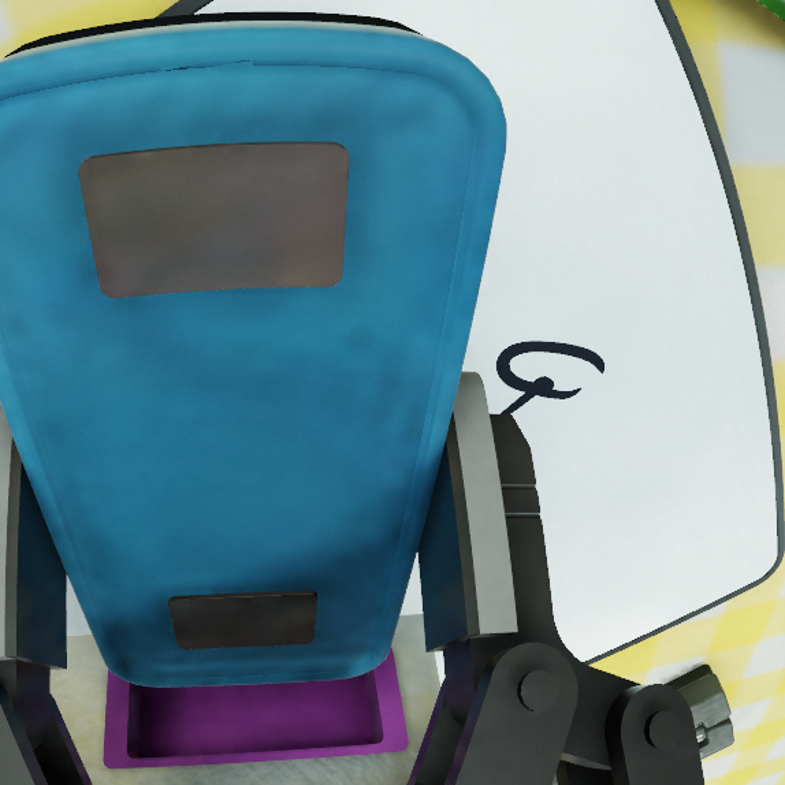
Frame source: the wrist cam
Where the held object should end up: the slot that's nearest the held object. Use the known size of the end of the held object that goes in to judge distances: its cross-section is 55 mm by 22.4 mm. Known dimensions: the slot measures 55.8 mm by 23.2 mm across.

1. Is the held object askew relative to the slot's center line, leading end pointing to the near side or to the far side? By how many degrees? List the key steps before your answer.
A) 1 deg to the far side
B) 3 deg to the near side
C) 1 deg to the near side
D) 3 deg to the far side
If it were straight, the held object would be seen about 28° from end-on
It's seen about 31° from end-on
Its rear end leans 31 - 28 = 3° to the far side, so its leading end points to the near side
Answer: B
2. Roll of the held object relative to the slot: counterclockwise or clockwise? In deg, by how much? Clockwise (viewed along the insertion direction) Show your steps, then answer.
Across its leading end, its midline runs from (144,644) to (349,635)
Matched to the slot, that would run from (144,645) to (349,634)
So it's rolled about 1° clockwise
Answer: Clockwise, 1 deg
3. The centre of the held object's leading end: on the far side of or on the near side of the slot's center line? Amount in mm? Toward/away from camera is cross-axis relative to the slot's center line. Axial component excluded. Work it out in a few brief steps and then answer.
Leading end at (247,639), slot at (252,702)
Gap along the axis ≈ 12.4 mm
Pushed straight in, it lands at (249,665)
Its miss has a component of 36.8 px to the far side
Scale that way ≈ 4.08 px/mm
Offset = 36.8 / 4.08 = 9.0 mm
Answer: Far side, 9.0 mm
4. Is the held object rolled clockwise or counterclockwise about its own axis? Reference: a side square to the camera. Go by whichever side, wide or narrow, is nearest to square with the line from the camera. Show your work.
Across its leading end, its midline runs from (144,644) to (349,635)
Square to the camera, that would run from (144,646) to (349,633)
So it's rolled about 2° clockwise
Answer: Clockwise
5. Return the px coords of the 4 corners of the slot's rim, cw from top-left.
(129,662), (371,647), (384,743), (126,758)
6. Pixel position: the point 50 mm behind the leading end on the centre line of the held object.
(235,467)
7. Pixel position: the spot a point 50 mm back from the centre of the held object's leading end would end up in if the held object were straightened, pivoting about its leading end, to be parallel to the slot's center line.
(232,480)
